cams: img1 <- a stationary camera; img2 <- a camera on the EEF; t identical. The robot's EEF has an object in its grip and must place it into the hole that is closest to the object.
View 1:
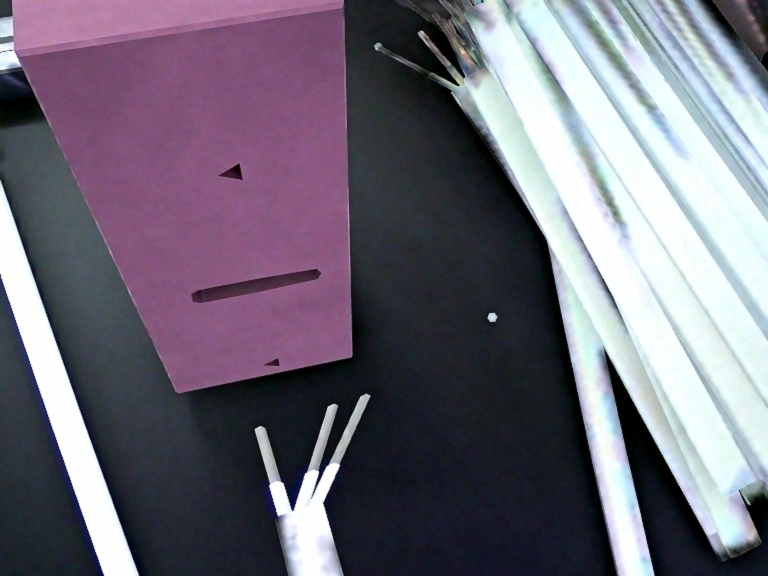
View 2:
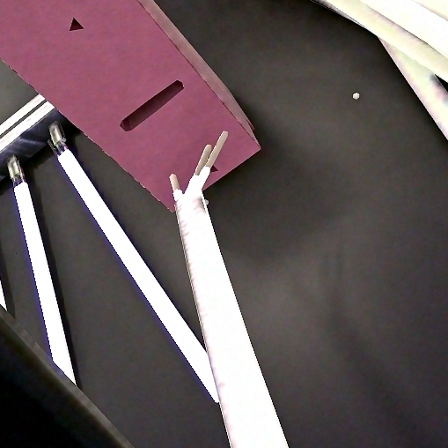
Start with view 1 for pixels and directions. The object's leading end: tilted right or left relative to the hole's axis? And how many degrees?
left, 5.1°
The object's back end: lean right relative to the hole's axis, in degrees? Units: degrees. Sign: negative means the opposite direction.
5.1
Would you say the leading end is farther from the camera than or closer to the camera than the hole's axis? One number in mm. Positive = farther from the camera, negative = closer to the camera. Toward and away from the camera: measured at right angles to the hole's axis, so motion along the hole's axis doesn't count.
9.8
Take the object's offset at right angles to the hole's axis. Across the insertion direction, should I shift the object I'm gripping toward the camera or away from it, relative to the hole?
I should shift it toward the camera.
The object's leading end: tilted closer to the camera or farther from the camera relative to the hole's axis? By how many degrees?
farther, 13.2°
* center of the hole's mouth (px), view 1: (257, 285)
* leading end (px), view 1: (313, 413)
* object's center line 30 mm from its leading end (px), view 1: (359, 551)
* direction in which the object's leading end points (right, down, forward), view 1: [-0.32, -0.69, 0.65]
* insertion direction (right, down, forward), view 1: [-0.23, -0.84, 0.48]
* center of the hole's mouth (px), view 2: (152, 105)
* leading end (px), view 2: (199, 155)
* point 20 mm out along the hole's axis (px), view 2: (162, 138)
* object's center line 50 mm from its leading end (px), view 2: (229, 229)
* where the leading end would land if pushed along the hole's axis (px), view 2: (183, 114)
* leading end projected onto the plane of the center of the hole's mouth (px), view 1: (290, 303)
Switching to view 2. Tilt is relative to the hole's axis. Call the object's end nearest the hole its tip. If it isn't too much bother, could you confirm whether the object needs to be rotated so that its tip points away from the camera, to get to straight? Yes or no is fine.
No
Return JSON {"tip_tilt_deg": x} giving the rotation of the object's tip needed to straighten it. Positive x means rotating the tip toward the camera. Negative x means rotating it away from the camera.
{"tip_tilt_deg": 14.2}
